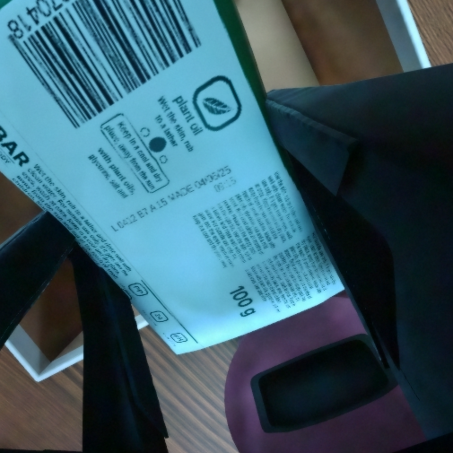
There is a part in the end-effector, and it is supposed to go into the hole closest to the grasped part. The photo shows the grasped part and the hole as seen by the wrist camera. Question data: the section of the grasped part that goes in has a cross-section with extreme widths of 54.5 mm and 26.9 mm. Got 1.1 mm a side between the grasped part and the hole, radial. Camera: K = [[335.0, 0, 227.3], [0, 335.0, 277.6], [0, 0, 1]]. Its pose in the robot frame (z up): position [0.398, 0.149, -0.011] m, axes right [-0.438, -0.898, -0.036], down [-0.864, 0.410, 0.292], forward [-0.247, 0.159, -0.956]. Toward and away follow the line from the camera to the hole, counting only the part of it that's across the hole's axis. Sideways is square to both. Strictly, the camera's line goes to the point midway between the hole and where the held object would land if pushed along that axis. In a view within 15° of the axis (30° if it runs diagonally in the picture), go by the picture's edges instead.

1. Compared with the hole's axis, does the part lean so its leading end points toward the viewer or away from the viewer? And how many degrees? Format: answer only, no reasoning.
Toward, 12°
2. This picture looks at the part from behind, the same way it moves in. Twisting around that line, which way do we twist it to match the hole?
Counterclockwise.
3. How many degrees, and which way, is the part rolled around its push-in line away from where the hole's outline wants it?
4° clockwise.
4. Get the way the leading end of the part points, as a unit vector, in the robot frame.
[-0.94, -0.03, -0.34]
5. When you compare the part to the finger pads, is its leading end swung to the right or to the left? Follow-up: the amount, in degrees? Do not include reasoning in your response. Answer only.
Right, 1°
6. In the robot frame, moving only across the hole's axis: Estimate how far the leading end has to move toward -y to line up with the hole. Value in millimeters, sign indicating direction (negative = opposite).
6.1
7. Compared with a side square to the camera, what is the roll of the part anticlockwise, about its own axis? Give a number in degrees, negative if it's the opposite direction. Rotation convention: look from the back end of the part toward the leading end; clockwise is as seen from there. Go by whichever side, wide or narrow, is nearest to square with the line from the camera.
-14
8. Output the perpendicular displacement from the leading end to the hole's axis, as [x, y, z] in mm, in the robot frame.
[-0.6, -6.1, 1.0]
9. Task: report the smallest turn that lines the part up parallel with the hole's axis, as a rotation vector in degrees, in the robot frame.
[1, -12, -1]
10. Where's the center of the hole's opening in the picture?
[318, 383]
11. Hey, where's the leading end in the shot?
[253, 304]
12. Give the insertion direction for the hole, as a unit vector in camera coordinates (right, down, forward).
[0.39, 0.58, 0.72]
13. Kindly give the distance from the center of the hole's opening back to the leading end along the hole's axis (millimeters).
73.7 mm
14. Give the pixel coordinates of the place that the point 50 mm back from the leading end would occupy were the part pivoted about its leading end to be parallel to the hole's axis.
[173, 179]
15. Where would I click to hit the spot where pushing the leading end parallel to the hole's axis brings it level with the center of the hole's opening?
[305, 385]
